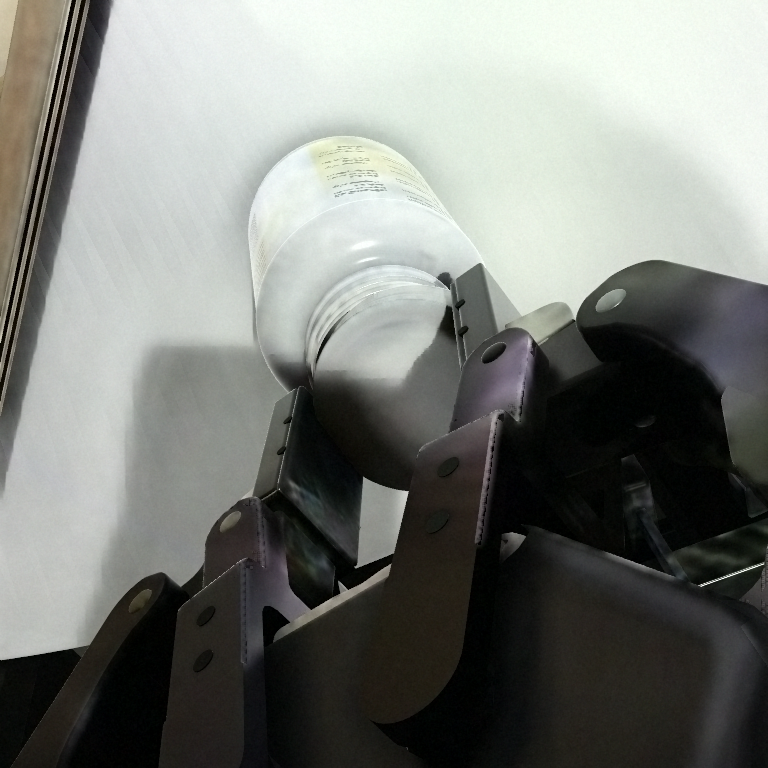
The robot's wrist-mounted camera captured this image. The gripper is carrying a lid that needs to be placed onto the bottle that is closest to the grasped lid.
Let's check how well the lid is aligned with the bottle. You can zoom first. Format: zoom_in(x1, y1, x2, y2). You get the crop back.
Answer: zoom_in(250, 220, 560, 530)
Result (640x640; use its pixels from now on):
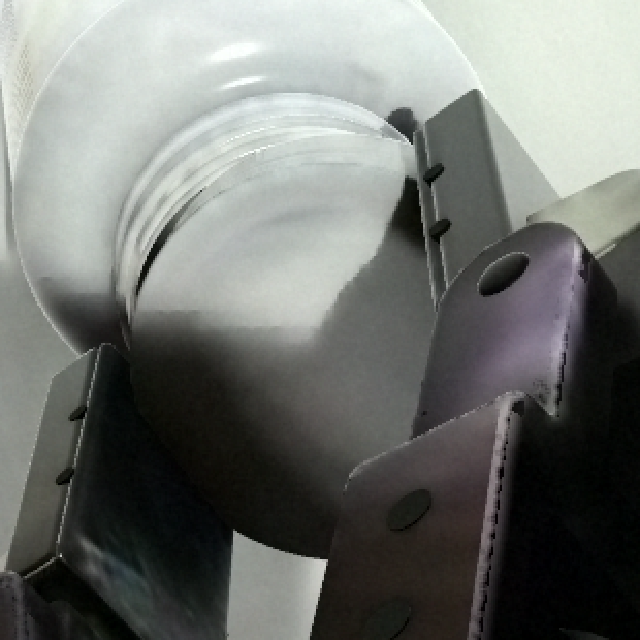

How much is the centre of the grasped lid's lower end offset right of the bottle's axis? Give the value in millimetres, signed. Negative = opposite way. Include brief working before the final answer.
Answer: Leading end at (348, 332), bottle at (302, 309)
Gap along the axis ≈ 7.0 mm
Pushed straight on, it lands at (334, 300)
Its miss has a component of 33.5 px right
Scale that way ≈ 9.84 px/mm
Offset = 33.5 / 9.84 = 3.4 mm
Final answer: 3.4

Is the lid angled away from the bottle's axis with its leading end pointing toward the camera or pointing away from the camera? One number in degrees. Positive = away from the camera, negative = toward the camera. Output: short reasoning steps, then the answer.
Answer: Leading end at (348, 332)
10 mm back along its center line: (336, 365)
If it were straight, that would be at (369, 382)
The difference has a component of 23.9 px toward the camera
At about 9.1 px/mm, that's 23.9 / 9.1 = 2.6 mm
Its back end leans asin(2.6 / 10) = 15° that way, so its leading end points away from the camera
Final answer: 15
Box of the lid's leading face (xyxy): [149, 133, 552, 518]
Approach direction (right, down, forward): [-0.16, -0.47, 0.87]
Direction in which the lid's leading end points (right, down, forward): [0.15, -0.31, 0.94]
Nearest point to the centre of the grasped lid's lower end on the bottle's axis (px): (314, 341)
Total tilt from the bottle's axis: 20°
